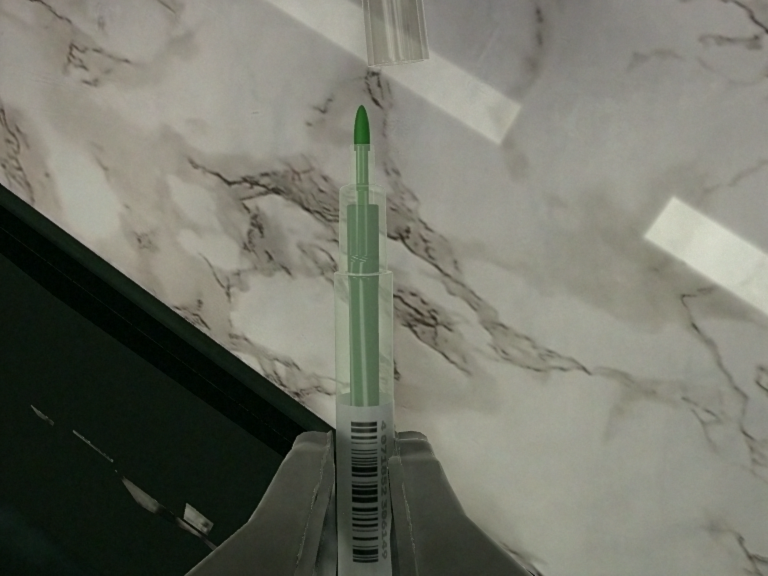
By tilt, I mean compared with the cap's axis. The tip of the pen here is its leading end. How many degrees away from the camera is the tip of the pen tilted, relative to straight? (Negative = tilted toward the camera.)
3.3°
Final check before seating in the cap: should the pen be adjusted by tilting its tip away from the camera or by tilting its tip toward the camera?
It should be adjusted by tilting its tip 3.3° toward the camera.
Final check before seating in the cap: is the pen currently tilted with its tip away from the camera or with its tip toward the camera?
It is tilted with its tip 3.3° away from the camera.
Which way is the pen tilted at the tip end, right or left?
Right
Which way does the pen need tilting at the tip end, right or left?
Left
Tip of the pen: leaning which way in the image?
Right
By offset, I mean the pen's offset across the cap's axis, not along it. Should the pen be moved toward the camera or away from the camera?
away from the camera
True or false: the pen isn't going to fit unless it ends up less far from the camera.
False
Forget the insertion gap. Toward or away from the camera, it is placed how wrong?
Too much toward the camera
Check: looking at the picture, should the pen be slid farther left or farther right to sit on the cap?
Farther right
